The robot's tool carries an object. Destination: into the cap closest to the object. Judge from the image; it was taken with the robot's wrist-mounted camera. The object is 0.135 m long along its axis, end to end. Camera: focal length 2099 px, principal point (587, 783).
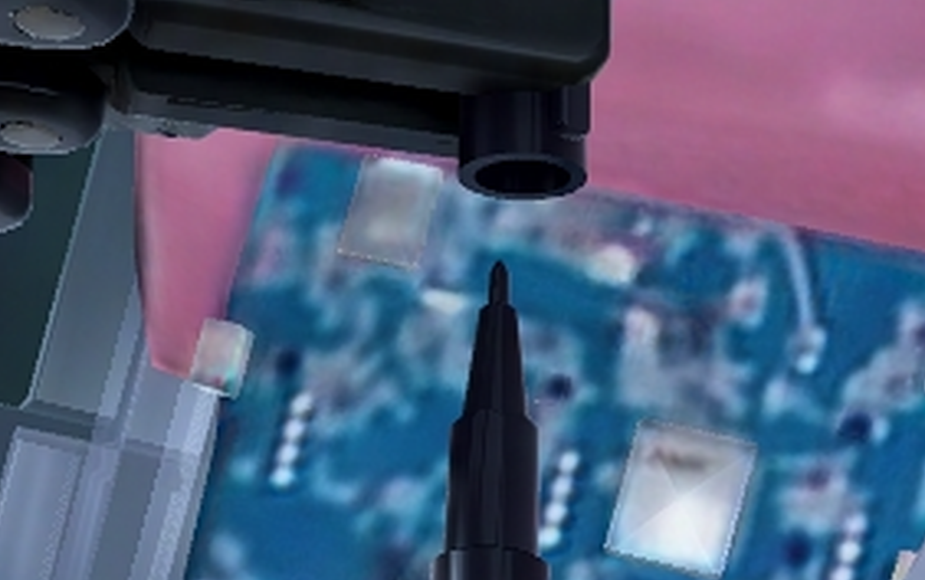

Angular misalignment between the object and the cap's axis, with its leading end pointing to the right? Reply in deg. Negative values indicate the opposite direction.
0
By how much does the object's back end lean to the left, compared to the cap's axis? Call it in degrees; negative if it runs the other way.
0
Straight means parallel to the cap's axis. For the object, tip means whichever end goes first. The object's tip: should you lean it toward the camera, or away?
toward
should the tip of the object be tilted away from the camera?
no
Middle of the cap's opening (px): (522, 176)
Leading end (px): (499, 261)
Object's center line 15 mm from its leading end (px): (494, 431)
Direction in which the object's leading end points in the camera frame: [0.02, -0.98, 0.19]
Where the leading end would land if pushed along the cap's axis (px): (501, 175)
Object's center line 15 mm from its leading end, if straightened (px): (495, 437)
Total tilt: 6°
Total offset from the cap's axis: 2 mm
